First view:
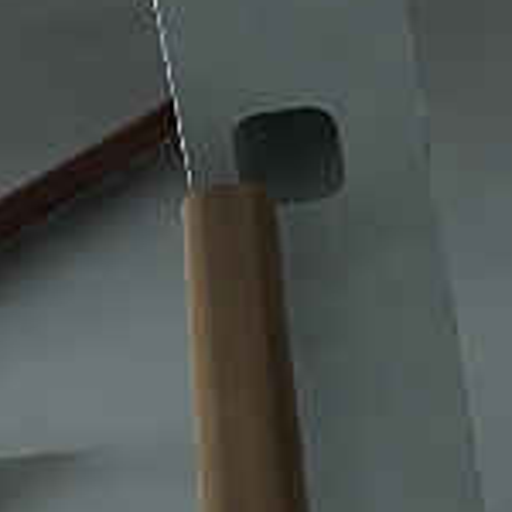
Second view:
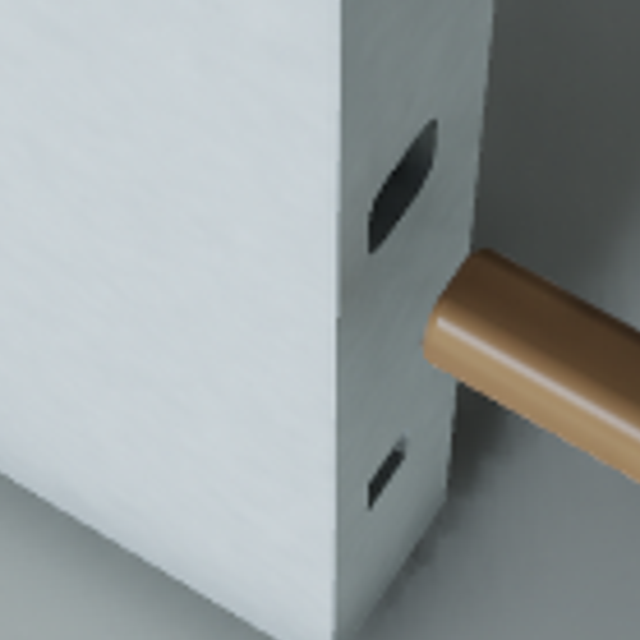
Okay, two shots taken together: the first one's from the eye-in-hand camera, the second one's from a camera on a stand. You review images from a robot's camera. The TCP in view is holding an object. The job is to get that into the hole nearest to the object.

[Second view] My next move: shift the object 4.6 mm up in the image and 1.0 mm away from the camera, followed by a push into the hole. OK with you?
No. Tilt the object's tail end 4° towards the camera, pivoting on its leading end. Roll it 2° counterclockwise, as seen from its tail end. Then make that move, and guide it straight in.

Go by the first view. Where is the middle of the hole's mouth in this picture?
(288, 156)

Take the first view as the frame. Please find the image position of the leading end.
(230, 217)

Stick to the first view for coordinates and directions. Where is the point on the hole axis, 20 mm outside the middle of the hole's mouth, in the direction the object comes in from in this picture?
(298, 293)

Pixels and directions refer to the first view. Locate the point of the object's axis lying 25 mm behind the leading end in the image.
(248, 424)

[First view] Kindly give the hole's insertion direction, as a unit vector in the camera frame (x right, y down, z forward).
[0.08, -0.43, 0.90]

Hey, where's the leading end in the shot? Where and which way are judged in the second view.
(446, 298)

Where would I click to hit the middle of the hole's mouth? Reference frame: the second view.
(402, 186)

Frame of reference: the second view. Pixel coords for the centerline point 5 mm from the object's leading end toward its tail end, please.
(519, 339)

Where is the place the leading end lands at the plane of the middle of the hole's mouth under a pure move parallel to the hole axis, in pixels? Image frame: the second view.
(362, 252)

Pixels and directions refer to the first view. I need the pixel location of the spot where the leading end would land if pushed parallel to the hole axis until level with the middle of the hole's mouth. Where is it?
(229, 178)
